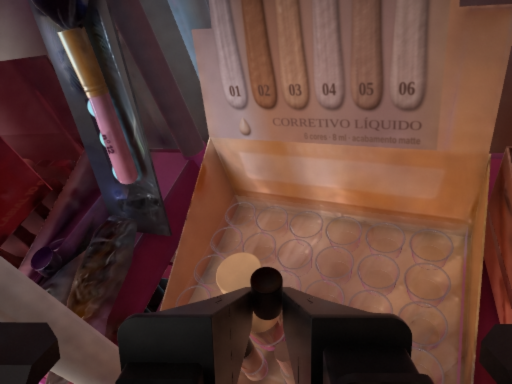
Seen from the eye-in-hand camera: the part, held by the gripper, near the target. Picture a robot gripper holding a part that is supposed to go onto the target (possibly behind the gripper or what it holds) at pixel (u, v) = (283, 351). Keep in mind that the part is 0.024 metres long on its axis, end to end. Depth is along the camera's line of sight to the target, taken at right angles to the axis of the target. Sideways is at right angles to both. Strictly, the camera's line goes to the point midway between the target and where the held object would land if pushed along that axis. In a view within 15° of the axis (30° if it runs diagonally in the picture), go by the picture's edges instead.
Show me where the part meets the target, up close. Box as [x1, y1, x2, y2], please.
[220, 230, 350, 360]
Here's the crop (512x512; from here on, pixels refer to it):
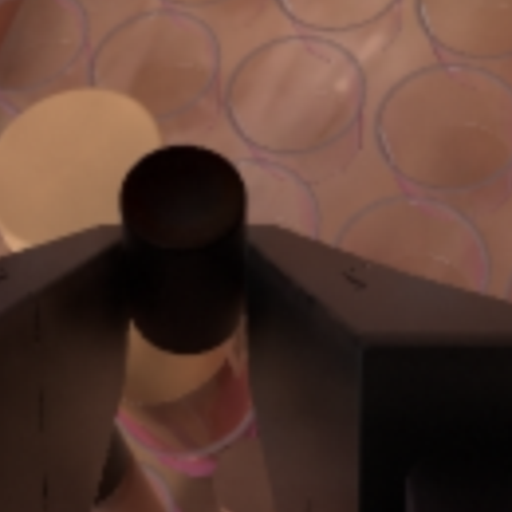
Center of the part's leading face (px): (187, 303)
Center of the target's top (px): (251, 478)
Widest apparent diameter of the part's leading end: 117 px
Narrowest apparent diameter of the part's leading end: 105 px
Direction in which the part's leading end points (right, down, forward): [0.05, 0.75, 0.66]
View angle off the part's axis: 31°
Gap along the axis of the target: 34.7 mm
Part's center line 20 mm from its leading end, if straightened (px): (147, 222)
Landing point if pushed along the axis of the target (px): (243, 419)
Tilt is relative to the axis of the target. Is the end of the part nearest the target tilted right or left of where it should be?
left
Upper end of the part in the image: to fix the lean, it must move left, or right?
left
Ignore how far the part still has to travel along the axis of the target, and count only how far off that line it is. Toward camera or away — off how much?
7.8 mm away from the camera.
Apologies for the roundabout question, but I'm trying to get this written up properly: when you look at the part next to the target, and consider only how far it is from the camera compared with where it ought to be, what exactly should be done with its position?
Move it closer to the camera
